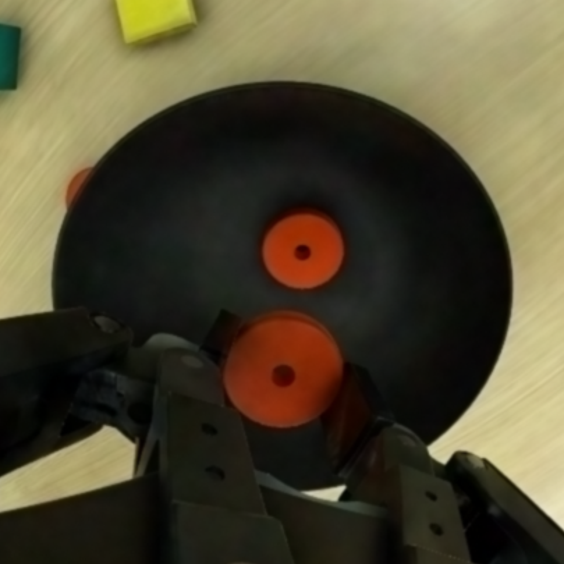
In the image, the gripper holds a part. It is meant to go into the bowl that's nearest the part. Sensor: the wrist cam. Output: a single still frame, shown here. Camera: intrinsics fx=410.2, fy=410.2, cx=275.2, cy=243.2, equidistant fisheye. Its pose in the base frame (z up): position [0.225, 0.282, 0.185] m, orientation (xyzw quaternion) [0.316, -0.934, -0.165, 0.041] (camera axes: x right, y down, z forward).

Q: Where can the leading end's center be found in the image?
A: (281, 364)
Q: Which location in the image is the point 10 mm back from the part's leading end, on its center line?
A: (283, 375)
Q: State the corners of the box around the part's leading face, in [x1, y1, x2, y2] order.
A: [225, 309, 338, 413]
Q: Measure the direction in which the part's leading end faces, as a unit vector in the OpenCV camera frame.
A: [-0.02, -0.06, 1.00]
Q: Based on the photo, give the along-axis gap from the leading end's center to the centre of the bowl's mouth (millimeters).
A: 8.2 mm
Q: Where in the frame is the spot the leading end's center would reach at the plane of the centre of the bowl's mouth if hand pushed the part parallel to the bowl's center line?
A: (282, 350)
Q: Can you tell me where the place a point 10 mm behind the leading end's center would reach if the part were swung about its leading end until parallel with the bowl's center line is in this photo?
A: (281, 383)
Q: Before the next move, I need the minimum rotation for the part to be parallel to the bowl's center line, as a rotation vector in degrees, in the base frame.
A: [-14, -7, 0]
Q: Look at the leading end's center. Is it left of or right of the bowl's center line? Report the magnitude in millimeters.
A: right, 0.7 mm
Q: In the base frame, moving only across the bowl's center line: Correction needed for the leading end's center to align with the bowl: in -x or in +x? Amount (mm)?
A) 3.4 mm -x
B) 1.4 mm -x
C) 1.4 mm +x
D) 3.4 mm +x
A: C
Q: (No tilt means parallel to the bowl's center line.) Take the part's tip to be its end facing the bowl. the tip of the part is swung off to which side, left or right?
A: left
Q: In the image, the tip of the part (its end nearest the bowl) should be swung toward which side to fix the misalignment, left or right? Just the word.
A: right
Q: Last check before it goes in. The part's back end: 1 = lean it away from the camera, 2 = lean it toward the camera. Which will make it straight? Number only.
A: 1
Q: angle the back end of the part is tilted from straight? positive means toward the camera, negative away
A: +15.9°
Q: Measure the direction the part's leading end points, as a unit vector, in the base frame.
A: [-0.13, 0.25, -0.96]
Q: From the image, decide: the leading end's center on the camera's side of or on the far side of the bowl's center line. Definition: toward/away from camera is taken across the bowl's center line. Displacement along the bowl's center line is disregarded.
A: far side
